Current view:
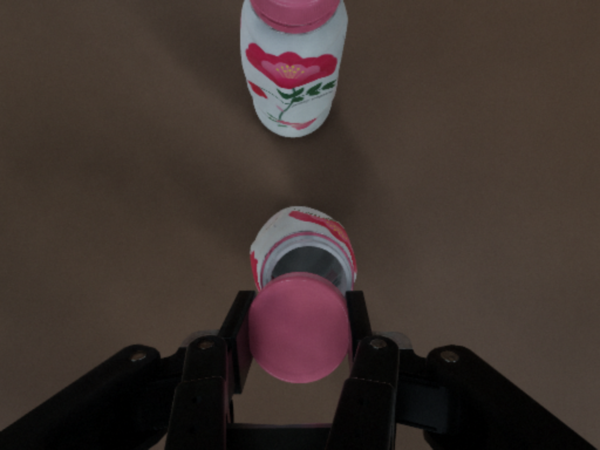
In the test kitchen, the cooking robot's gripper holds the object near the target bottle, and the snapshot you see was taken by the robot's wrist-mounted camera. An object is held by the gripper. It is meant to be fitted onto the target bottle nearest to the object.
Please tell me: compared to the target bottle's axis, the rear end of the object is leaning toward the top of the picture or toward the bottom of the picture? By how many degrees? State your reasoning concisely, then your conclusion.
Leading end at (300, 322)
10 mm back along its center line: (298, 329)
If it were straight, that would be at (300, 330)
The difference has a component of 0.7 px toward the top of the picture
At about 2.68 px/mm, that's 0.7 / 2.68 = 0.3 mm
Its rear end leans asin(0.3 / 10) = 2° that way, so its leading end points toward the bottom of the picture
Answer: up, 2 degrees

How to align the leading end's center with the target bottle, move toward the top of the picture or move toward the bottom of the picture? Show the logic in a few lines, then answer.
Leading end at (300, 322), target bottle at (308, 284)
Gap along the axis ≈ 2.4 mm
Pushed straight on, it lands at (299, 320)
Its miss has a component of 36.5 px toward the bottom of the picture
Scale that way ≈ 2.48 px/mm
Offset = 36.5 / 2.48 = 14.7 mm
Answer: up

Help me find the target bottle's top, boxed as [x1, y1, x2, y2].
[265, 241, 351, 327]

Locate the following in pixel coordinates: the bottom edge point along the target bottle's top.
(308, 327)

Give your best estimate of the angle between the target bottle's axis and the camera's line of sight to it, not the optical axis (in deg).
11 degrees
